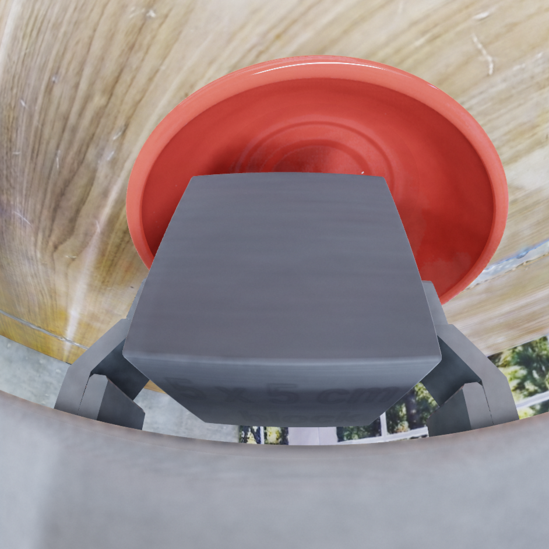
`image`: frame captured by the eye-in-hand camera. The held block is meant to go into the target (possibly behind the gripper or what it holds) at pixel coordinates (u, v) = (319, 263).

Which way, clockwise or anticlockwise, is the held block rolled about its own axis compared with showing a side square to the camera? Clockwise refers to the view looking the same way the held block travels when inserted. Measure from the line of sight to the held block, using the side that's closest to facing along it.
Anticlockwise
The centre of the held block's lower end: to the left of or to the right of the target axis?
Left
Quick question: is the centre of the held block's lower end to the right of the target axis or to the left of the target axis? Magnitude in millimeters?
Left, 11.6 mm
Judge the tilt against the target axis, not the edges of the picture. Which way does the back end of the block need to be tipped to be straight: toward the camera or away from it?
The back end needs to be tipped away from the camera.
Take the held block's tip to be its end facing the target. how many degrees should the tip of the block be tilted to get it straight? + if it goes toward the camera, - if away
+5°
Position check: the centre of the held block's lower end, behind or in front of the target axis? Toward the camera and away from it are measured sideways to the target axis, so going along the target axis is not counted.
In front
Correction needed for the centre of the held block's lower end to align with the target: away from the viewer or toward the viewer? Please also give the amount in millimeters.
Away, 26.1 mm
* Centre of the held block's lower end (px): [288, 241]
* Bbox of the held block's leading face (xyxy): [191, 175, 384, 291]
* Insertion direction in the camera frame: [0.02, -0.86, 0.51]
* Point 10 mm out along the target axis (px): [320, 282]
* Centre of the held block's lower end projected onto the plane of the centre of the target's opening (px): [289, 218]
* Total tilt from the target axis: 5°
